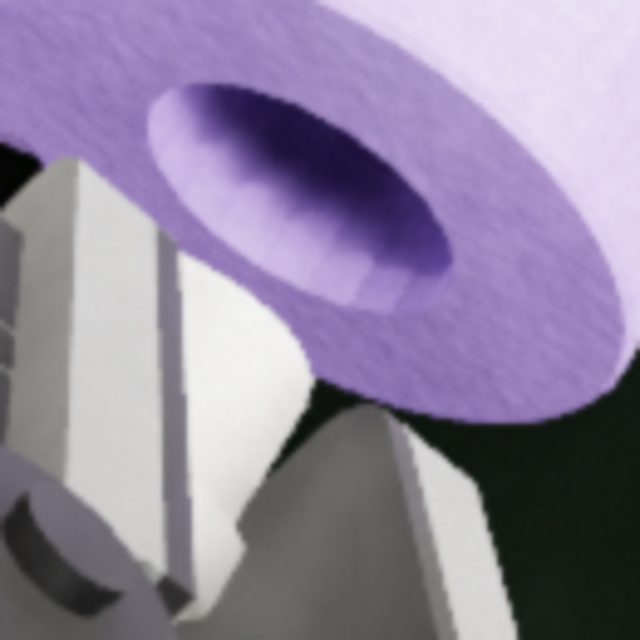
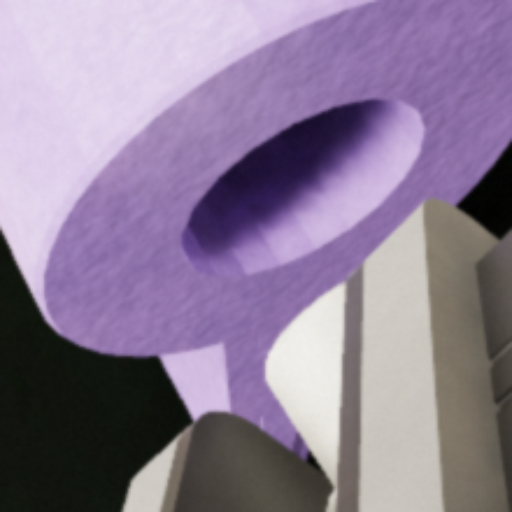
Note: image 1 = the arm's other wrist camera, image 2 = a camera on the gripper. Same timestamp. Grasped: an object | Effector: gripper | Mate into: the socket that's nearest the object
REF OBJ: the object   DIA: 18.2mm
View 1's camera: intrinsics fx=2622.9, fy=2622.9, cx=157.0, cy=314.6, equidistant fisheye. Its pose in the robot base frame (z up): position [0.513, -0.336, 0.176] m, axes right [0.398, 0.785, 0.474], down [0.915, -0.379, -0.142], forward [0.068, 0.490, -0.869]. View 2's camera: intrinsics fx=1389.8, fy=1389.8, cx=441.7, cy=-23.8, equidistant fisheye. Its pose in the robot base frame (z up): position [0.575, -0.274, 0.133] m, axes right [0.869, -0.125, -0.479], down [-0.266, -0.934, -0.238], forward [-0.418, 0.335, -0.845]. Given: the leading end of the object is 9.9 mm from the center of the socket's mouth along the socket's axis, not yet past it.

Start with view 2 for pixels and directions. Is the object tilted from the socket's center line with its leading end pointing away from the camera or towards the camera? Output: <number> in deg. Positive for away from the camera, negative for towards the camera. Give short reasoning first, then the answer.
If it were straight, the object would be seen about 70° from end-on
It's seen about 71° from end-on
Its back end leans 71 - 70 = 1° away from the camera, so its leading end points towards the camera
=> -1
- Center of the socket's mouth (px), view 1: x=298, y=202
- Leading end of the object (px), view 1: x=197, y=317
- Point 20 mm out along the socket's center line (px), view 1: x=121, y=481
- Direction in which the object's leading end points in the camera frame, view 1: [0.50, -0.78, 0.37]
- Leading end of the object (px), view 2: x=354, y=315
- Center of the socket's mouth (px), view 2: x=305, y=192
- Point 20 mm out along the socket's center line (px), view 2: x=452, y=419
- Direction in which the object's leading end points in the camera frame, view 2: [-0.55, -0.68, 0.48]
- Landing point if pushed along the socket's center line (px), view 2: x=285, y=205
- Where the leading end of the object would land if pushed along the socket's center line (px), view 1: x=284, y=181
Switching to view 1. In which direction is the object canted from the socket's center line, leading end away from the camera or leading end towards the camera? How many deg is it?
2° towards
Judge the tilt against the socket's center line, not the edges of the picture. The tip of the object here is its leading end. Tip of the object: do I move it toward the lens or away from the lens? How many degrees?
Away from the lens, 2°
